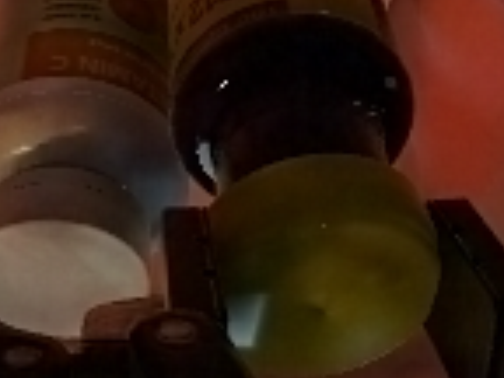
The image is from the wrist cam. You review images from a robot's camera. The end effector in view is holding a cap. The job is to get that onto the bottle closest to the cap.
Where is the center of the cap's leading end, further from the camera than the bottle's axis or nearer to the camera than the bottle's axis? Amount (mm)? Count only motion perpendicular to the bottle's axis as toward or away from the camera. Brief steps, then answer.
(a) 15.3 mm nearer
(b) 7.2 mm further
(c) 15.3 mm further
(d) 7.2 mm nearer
Leading end at [310, 242], bottle at [308, 216]
Gap along the axis ≈ 13.0 mm
Pushed straight on, it lands at [302, 189]
Its miss has a component of 27.8 px nearer to the camera
Scale that way ≈ 3.86 px/mm
Offset = 27.8 / 3.86 = 7.2 mm
Answer: d
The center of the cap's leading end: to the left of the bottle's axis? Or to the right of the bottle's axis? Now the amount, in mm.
0.3 mm left
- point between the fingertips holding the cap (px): [311, 256]
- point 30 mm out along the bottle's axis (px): [326, 347]
